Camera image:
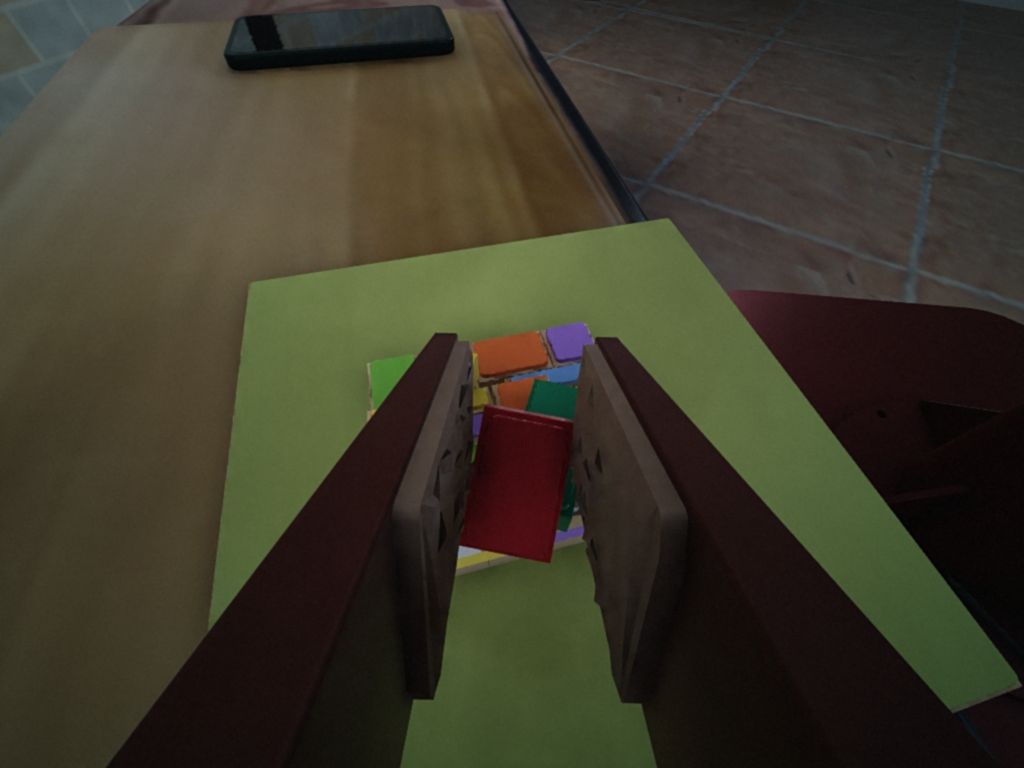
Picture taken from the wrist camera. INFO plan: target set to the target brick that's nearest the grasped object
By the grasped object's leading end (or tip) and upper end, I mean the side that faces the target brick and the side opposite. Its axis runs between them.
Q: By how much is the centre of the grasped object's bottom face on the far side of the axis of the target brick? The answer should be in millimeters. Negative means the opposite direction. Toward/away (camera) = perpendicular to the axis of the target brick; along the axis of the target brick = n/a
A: -13.2
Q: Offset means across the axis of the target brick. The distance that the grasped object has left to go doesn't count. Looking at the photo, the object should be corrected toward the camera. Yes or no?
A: No
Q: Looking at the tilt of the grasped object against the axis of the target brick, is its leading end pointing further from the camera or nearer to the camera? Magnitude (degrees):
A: further, 34 deg
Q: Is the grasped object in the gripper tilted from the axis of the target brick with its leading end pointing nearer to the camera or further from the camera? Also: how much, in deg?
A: further, 34 deg
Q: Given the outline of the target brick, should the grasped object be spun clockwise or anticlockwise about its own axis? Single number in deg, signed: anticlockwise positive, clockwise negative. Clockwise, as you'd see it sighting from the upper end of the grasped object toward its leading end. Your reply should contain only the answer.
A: -5
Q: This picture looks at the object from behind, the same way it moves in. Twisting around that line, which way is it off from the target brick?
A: Counterclockwise.
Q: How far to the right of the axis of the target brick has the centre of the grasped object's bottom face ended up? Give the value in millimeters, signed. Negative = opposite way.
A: -6.2
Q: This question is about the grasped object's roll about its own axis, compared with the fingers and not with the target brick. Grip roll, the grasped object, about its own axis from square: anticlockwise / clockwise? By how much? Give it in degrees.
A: clockwise, 9 deg
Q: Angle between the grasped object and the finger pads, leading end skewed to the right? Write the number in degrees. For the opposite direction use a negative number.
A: 1
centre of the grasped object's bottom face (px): (516, 473)
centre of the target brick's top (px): (552, 437)
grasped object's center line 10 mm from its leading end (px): (517, 485)
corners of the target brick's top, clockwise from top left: (538, 377), (594, 390), (569, 509), (503, 491)
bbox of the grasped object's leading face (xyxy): [464, 403, 569, 543]
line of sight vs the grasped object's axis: 11 deg
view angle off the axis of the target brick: 28 deg
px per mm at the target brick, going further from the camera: 4.0
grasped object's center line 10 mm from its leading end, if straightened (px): (518, 449)
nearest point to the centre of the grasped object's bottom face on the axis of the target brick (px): (555, 417)
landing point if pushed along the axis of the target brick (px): (516, 489)
